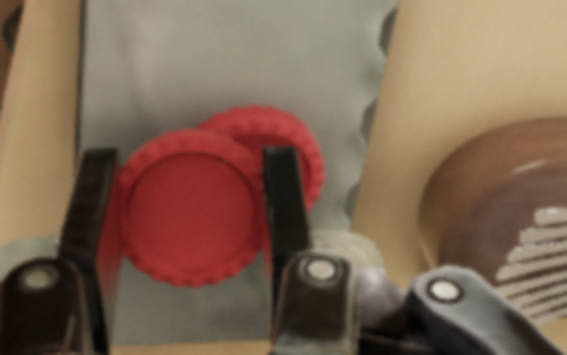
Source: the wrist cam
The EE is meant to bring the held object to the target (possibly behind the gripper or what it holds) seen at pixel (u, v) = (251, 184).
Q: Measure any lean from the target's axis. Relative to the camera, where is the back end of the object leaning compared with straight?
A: Toward the camera
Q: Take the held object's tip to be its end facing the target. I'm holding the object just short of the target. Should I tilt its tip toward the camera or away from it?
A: Toward the camera.
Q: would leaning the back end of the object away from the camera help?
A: yes
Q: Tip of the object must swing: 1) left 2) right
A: 1
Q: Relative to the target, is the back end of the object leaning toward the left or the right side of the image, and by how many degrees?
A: Toward the left side, 5 degrees
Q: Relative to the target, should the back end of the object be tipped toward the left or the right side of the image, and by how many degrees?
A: Toward the right side, 5 degrees
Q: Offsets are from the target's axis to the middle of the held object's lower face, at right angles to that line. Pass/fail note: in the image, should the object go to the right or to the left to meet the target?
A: To the right
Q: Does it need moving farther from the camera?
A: Yes.
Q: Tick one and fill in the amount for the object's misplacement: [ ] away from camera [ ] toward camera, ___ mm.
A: Toward camera, 3.2 mm
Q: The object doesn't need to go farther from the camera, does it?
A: Yes, it does.
